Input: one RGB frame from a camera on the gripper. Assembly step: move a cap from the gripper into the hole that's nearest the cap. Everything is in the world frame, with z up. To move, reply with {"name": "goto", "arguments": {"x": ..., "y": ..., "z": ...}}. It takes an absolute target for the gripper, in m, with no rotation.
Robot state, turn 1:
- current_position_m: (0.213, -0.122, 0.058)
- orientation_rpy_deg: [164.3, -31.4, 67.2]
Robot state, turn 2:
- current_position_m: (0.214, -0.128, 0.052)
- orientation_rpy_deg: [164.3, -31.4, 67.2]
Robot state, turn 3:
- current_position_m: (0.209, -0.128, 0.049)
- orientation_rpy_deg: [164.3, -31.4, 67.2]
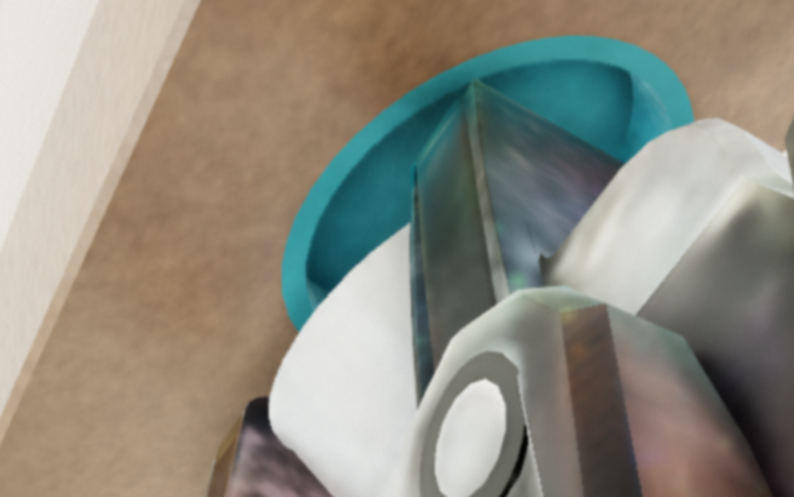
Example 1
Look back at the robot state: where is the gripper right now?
(0.209, -0.128, 0.049)
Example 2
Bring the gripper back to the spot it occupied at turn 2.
{"name": "goto", "arguments": {"x": 0.214, "y": -0.128, "z": 0.052}}
